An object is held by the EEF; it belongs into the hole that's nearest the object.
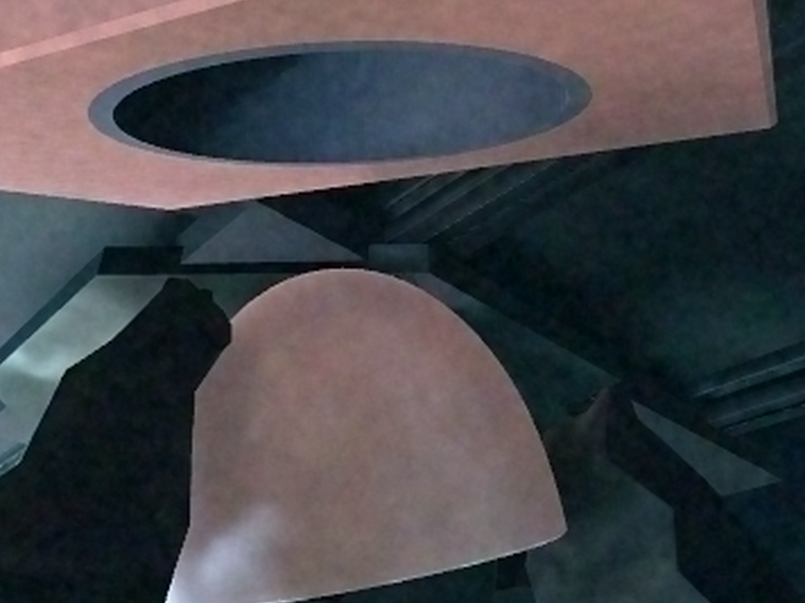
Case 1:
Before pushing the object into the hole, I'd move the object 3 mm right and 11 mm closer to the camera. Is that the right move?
Not yet. Tilt the object's rear end 6° left and 14° farther from the camera, pivoting on its leading end. Then make that move, and slide it straight in.
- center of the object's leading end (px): (322,276)
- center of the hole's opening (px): (346,122)
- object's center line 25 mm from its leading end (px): (362,523)
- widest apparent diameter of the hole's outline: 457 px
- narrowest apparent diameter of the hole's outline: 111 px
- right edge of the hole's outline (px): (560,114)
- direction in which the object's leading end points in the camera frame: [-0.18, -0.95, 0.24]
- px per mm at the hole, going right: 11.2
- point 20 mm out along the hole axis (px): (358,344)
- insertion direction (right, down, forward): [-0.06, -1.00, 0.01]
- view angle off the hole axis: 77°
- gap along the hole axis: 13 mm
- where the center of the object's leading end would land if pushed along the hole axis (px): (315,148)
